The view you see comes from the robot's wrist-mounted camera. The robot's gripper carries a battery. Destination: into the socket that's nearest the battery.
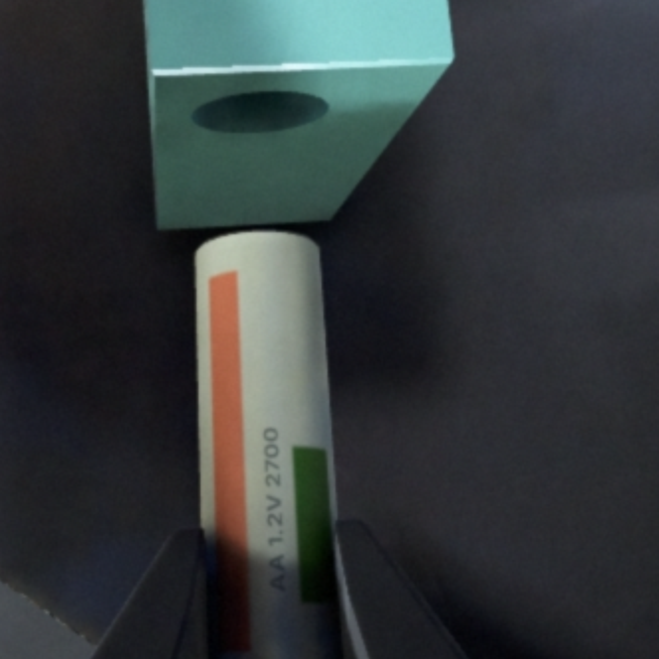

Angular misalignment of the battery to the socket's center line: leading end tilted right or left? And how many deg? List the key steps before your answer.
Leading end at (257, 248)
30 mm back along its center line: (269, 516)
If it were straight, that would be at (277, 516)
The difference has a component of 7.7 px left
At about 9.34 px/mm, that's 7.7 / 9.34 = 0.8 mm
Its back end leans asin(0.8 / 30) = 2° that way, so its leading end points right
Final answer: 2° right

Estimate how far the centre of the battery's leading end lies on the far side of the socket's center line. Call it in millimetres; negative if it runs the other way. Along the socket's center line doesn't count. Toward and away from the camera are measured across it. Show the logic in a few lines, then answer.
Leading end at (257, 248), socket at (260, 113)
Gap along the axis ≈ 19.0 mm
Pushed straight in, it lands at (245, 90)
Its miss has a component of 24.4 px to the near side
Scale that way ≈ 2.49 px/mm
Offset = 24.4 / 2.49 = 9.8 mm
Final answer: -9.8

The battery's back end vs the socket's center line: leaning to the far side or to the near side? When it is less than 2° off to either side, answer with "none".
Near side

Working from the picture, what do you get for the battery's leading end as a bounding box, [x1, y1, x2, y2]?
[195, 224, 318, 269]

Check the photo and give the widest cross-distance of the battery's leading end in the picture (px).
123

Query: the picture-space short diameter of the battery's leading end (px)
44

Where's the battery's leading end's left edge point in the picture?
(195, 251)

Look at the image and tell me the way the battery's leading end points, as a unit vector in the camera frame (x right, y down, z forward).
[-0.04, -0.93, 0.37]
